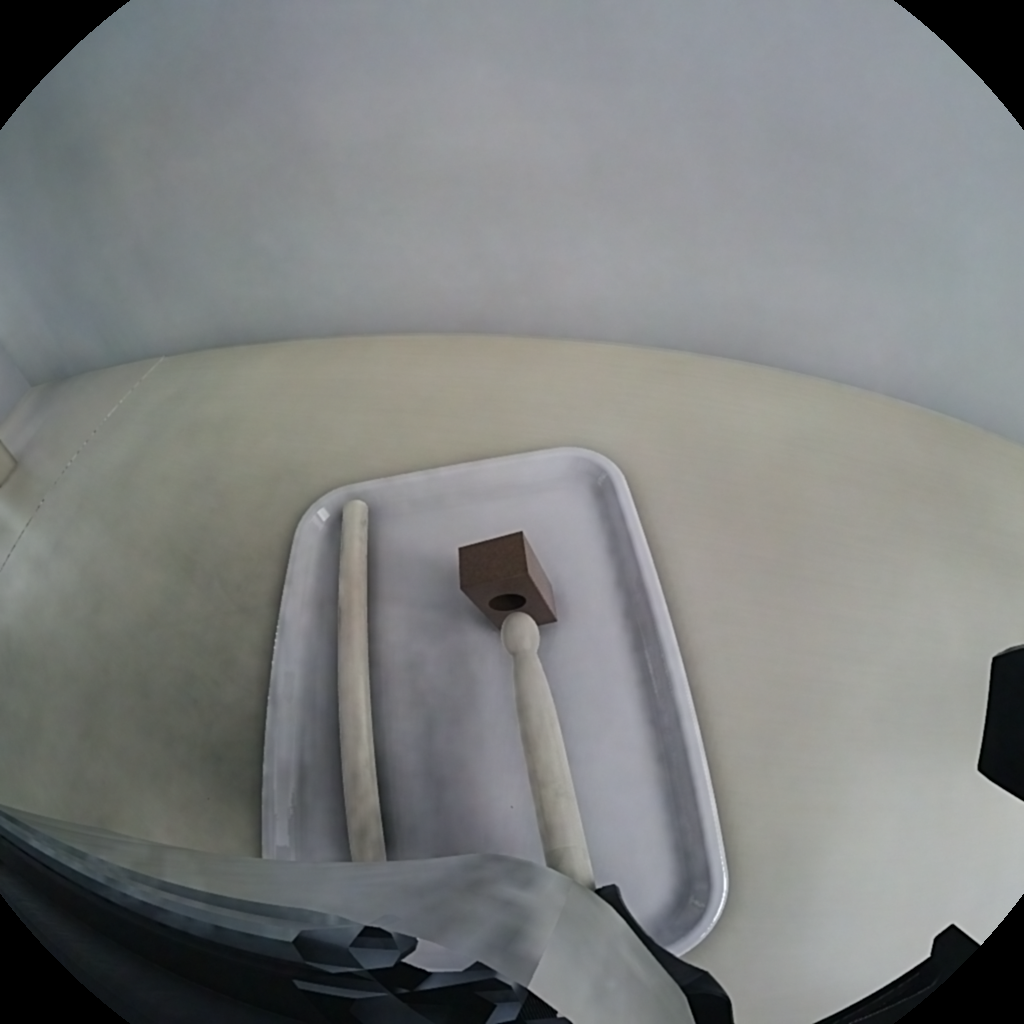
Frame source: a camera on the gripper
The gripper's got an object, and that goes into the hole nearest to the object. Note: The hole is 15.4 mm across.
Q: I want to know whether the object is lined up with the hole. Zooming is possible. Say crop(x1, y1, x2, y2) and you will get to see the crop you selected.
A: crop(410, 550, 600, 740)
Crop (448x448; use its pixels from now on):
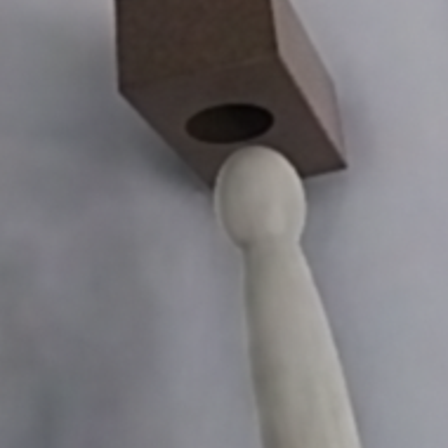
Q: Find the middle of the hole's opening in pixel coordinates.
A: (229, 124)
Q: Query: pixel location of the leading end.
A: (249, 149)
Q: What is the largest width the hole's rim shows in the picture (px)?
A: 90
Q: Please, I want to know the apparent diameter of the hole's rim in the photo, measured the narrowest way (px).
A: 39
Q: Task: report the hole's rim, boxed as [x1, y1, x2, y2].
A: [185, 103, 274, 143]
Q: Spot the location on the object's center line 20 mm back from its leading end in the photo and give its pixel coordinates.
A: (271, 260)
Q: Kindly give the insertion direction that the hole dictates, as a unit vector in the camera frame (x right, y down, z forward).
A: [-0.10, -0.78, 0.61]
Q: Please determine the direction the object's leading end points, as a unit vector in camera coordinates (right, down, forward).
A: [-0.17, -0.76, 0.62]
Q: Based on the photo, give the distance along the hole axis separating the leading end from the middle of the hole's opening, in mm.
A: 6.6
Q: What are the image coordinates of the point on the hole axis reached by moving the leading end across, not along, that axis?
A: (233, 159)
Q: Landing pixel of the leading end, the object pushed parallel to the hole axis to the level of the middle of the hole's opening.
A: (244, 114)
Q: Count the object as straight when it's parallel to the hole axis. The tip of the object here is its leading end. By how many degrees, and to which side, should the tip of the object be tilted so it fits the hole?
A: 4° to the right
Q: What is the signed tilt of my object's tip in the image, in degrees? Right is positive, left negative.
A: -4°
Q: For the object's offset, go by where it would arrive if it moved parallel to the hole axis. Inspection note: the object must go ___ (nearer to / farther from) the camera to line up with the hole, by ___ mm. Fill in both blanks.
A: Farther from, 3.3 mm
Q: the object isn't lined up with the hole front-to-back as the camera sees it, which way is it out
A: forward, toward the camera
